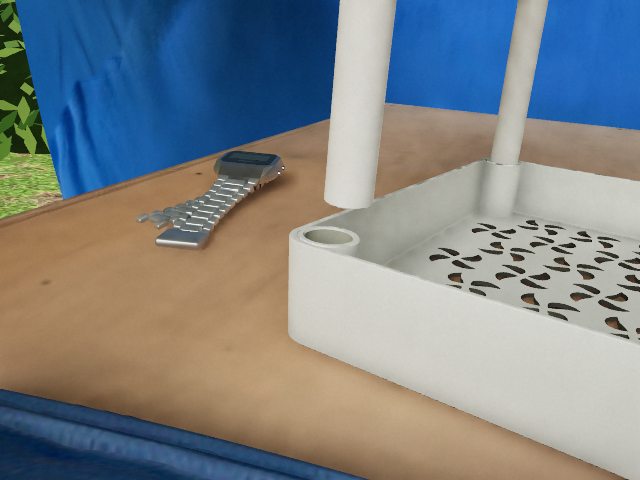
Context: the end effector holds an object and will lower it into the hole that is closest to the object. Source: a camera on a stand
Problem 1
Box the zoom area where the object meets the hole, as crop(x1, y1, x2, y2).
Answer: crop(210, 30, 440, 260)
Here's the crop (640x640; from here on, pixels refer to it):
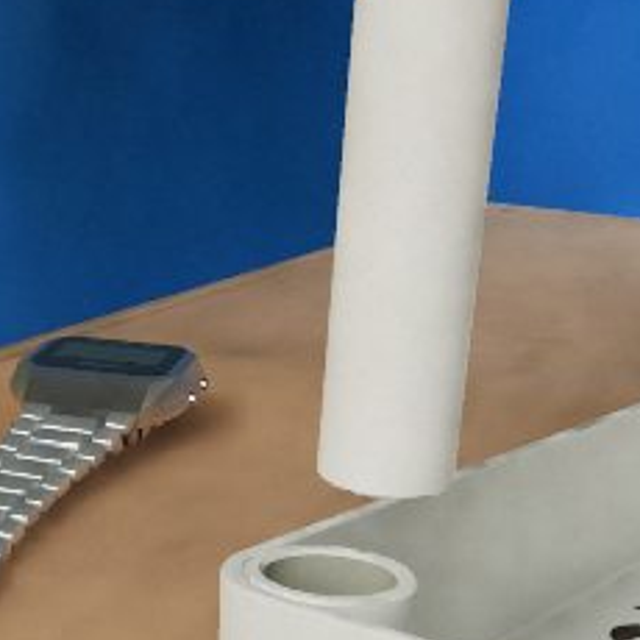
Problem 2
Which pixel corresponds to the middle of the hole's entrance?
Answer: [330, 572]
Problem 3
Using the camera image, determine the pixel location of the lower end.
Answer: [385, 476]
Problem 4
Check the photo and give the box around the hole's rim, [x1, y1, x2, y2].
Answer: [263, 550, 398, 595]
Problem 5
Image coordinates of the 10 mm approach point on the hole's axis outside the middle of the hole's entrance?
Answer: [339, 466]
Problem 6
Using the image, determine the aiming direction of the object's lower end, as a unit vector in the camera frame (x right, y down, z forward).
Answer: [-0.07, 0.92, 0.39]
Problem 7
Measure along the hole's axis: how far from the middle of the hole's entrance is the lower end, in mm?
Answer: 10 mm
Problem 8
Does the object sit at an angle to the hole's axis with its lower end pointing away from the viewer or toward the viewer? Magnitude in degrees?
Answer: away, 4 deg
